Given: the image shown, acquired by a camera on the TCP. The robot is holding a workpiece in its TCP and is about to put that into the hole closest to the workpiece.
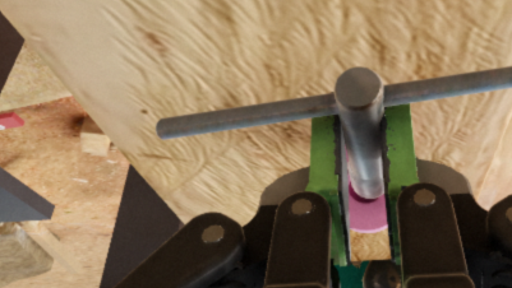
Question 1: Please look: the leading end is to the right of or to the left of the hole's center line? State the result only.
right
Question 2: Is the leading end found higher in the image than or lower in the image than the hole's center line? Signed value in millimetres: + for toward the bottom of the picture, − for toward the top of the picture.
0
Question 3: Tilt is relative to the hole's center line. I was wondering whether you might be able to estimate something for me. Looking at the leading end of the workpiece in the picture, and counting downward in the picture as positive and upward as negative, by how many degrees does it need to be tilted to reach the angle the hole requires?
-11°
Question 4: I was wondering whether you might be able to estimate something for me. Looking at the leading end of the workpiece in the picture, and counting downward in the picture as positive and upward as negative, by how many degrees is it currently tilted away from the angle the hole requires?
+11°
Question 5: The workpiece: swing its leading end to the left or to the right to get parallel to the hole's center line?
left
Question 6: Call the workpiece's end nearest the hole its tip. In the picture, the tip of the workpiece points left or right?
right
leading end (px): (370, 179)
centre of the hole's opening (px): (365, 182)
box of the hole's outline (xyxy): [346, 162, 385, 203]
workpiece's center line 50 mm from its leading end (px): (363, 127)
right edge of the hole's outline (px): (385, 182)
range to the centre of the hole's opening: 21.5 cm
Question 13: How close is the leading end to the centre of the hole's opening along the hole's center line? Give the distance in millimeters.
Hard to tell when looking along the axis: probably 0 to 19 mm. A look from the side would help.
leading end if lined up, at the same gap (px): (365, 179)
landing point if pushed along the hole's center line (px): (370, 182)
